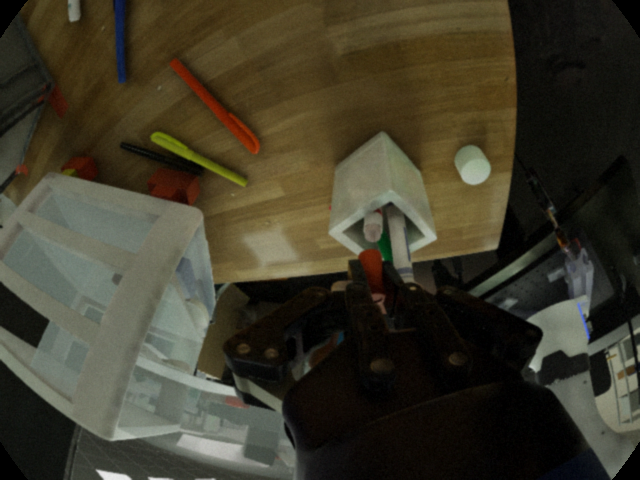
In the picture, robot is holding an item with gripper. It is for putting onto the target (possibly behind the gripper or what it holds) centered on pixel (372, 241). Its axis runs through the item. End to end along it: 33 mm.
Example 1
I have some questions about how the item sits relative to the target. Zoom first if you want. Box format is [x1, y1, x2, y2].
[310, 220, 410, 320]
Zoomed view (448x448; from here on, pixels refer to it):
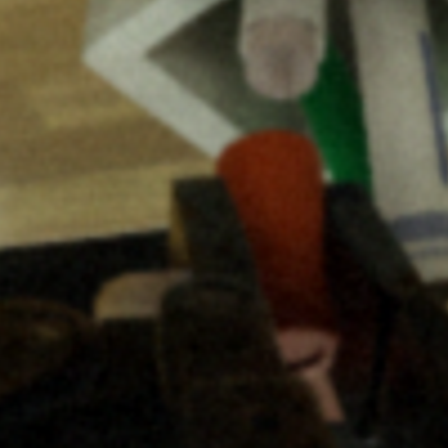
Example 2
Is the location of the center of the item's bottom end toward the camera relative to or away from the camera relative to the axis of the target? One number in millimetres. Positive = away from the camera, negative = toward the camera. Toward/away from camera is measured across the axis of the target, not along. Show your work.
Leading end at (267, 163), target at (281, 94)
Gap along the axis ≈ 15.6 mm
Pushed straight on, it lands at (266, 84)
Its miss has a component of 10.2 px toward the camera
Scale that way ≈ 4.14 px/mm
Offset = 10.2 / 4.14 = 2.5 mm
=> -2.5
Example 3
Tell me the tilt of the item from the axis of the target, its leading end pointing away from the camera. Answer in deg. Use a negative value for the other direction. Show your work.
If it were straight, the item would be seen about 53° from end-on
It's seen about 51° from end-on
Its back end leans 53 - 51 = 2° toward the camera, so its leading end points away from the camera
=> 2
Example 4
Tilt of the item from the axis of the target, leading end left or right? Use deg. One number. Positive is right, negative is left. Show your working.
Leading end at (267, 163)
30 mm back along its center line: (290, 337)
If it were straight, that would be at (266, 341)
The difference has a component of 23.6 px right
At about 7.44 px/mm, that's 23.6 / 7.44 = 3.2 mm
Its back end leans asin(3.2 / 30) = 6° that way, so its leading end points left
=> -6
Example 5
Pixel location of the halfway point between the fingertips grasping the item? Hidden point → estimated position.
(267, 239)
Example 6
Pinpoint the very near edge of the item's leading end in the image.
(266, 129)
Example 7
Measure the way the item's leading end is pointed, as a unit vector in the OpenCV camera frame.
[0.02, -0.73, 0.68]
